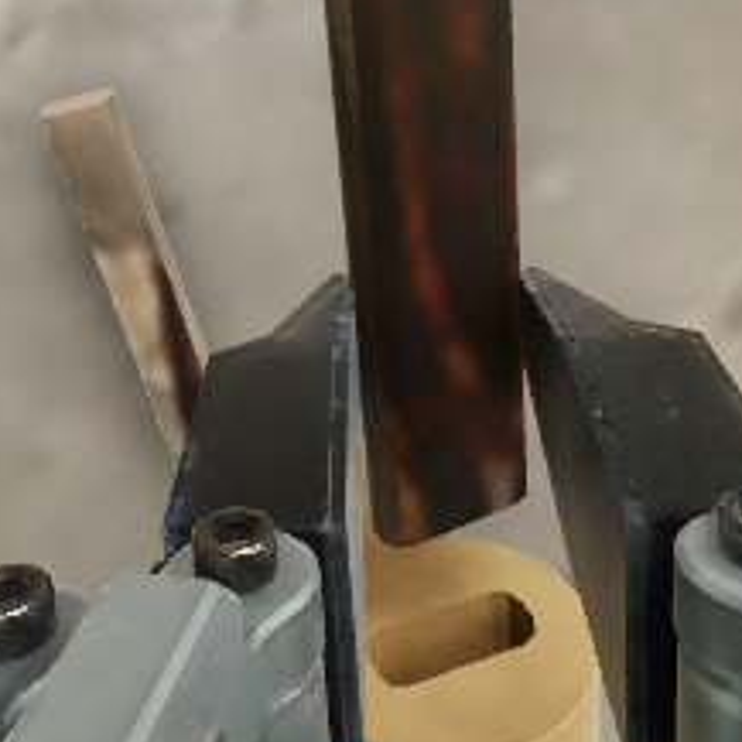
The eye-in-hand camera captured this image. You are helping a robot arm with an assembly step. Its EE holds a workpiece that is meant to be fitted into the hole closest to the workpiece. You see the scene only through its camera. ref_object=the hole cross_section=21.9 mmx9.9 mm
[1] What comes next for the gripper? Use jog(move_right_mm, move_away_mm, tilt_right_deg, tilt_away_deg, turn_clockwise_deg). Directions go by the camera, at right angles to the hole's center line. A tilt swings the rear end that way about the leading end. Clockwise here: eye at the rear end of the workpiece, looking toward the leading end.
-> jog(-0.6, 0.3, 0, 0, 6)
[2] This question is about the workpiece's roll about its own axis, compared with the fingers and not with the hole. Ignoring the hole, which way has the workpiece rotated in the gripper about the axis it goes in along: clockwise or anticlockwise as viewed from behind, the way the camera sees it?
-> anticlockwise
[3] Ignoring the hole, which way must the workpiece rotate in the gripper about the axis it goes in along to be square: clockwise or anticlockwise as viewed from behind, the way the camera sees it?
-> clockwise
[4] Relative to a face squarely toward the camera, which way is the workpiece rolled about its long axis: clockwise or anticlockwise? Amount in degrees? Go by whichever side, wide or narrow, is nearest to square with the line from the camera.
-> 29° anticlockwise
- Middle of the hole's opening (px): [451, 636]
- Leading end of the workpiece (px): [449, 506]
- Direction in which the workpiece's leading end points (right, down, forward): [0.08, 0.93, 0.35]
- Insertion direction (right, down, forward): [0.07, 0.93, 0.35]
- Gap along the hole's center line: 20.6 mm
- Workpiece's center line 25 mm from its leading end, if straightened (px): [439, 326]
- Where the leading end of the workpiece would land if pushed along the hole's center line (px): [456, 638]
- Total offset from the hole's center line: 0.7 mm
